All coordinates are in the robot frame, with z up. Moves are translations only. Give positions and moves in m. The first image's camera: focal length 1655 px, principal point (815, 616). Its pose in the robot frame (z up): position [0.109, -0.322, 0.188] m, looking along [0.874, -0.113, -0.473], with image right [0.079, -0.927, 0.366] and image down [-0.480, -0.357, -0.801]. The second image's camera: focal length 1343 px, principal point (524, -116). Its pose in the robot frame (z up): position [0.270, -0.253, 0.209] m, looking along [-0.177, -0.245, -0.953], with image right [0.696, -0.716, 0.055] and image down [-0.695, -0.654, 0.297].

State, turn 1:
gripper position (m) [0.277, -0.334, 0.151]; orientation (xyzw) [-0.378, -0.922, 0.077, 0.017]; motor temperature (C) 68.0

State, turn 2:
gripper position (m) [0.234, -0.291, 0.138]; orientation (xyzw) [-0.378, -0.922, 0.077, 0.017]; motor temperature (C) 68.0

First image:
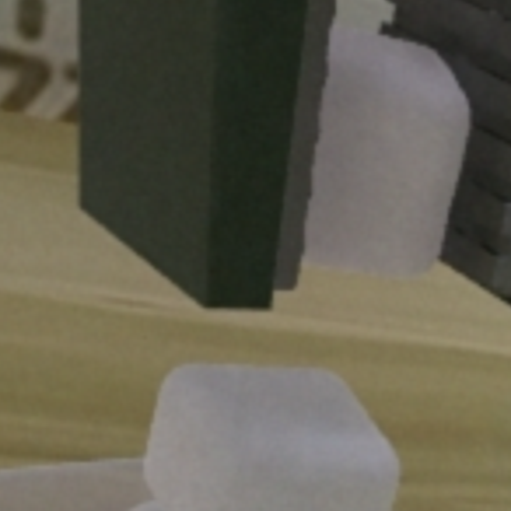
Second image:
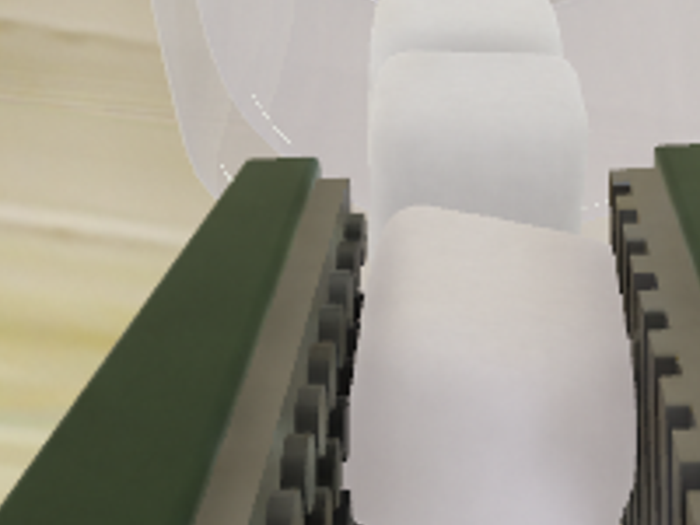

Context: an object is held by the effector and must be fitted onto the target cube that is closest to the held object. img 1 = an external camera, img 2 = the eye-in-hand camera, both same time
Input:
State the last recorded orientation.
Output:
[-0.378, -0.922, 0.077, 0.017]

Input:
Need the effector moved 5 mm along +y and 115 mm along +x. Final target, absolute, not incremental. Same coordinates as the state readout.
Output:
[0.349, -0.286, 0.138]
